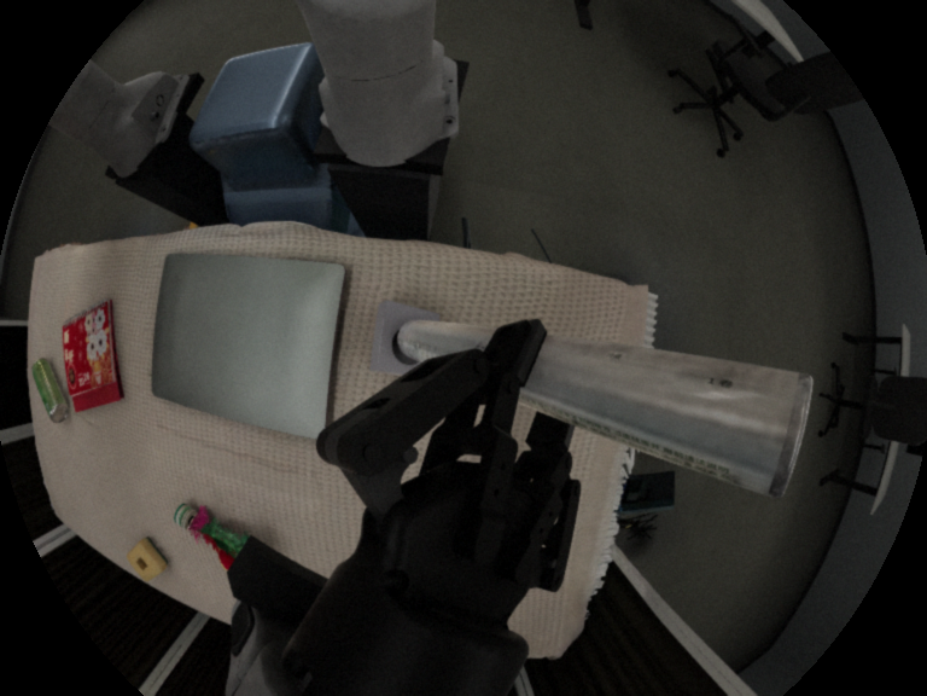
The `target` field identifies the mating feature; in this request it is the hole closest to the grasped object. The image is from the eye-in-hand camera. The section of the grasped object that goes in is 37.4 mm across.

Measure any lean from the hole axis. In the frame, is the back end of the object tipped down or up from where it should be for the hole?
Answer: down
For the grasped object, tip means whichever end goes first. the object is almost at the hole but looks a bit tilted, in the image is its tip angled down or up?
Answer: its tip is angled up.
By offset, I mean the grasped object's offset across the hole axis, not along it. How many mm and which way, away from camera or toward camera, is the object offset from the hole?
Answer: 3.6 mm away from the camera.
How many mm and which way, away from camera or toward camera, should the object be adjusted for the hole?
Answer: 3.6 mm toward the camera.
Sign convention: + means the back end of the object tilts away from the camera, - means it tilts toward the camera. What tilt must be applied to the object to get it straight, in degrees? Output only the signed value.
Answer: +10
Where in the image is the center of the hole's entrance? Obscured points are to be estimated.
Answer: [409, 345]
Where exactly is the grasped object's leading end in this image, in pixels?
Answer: [414, 338]
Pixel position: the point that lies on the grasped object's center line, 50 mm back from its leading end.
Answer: [435, 344]
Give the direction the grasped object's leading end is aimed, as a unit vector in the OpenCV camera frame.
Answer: [-0.49, -0.12, 0.87]
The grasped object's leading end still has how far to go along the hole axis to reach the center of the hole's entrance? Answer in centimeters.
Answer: Hard to tell at this size: roughly 0.00 to 2.70 cm. A closer look would settle it.
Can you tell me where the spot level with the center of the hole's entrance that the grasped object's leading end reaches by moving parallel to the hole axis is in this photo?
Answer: [411, 339]
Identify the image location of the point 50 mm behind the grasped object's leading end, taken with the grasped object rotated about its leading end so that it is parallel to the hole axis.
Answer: [441, 330]
